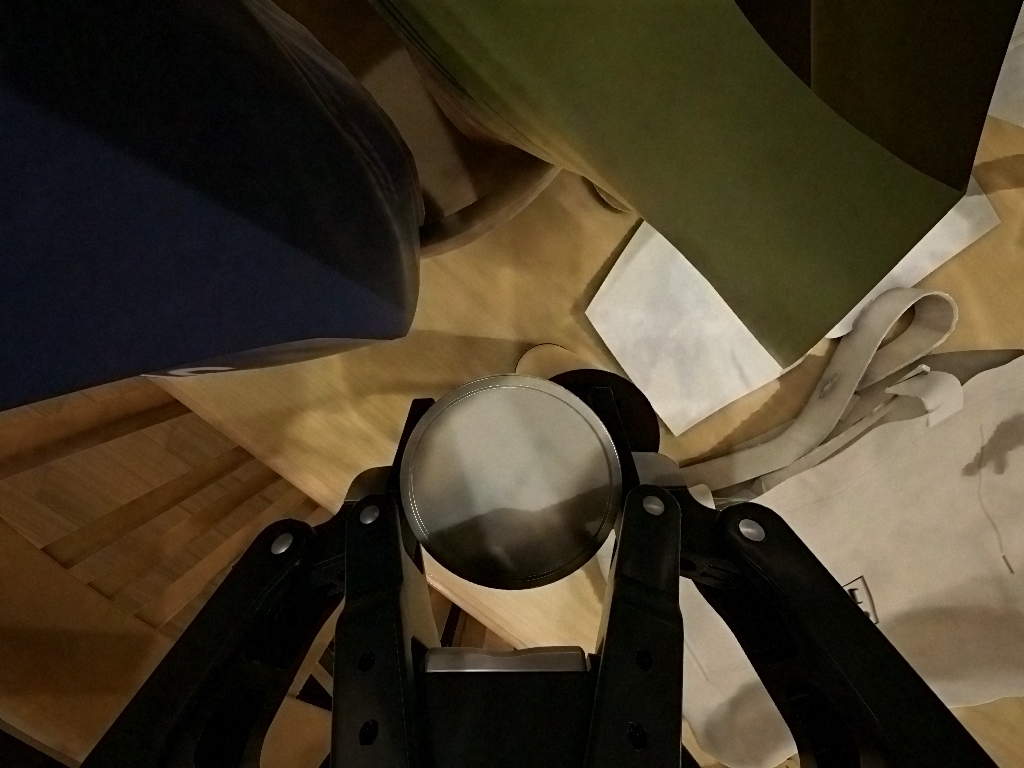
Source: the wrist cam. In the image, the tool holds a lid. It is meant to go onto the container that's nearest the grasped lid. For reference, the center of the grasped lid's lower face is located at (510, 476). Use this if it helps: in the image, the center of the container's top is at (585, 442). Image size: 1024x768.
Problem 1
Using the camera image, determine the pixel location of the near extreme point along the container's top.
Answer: (567, 370)
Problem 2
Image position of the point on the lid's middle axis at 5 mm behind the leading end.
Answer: (509, 483)
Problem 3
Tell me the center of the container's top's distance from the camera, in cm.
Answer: 12.5 cm
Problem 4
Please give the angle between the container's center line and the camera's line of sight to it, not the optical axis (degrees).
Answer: 23 degrees
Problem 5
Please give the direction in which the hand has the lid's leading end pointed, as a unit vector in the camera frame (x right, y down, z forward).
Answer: [0.04, -0.10, 0.99]
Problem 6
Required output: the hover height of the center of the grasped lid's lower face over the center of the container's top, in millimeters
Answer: 31.2 mm
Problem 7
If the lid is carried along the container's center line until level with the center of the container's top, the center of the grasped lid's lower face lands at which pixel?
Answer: (512, 437)
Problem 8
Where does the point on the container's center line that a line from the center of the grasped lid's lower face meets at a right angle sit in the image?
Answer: (607, 482)
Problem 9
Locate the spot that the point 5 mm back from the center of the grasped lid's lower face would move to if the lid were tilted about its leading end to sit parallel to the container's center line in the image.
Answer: (510, 484)
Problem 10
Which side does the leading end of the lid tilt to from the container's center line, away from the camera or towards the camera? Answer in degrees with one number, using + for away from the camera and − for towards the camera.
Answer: 4
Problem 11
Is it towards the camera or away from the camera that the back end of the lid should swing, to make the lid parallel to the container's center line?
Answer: away
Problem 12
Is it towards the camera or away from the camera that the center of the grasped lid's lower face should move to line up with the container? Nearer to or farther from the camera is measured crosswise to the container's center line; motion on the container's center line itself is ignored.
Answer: away
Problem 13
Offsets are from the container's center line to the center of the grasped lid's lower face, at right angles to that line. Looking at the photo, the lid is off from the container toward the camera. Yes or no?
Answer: Yes
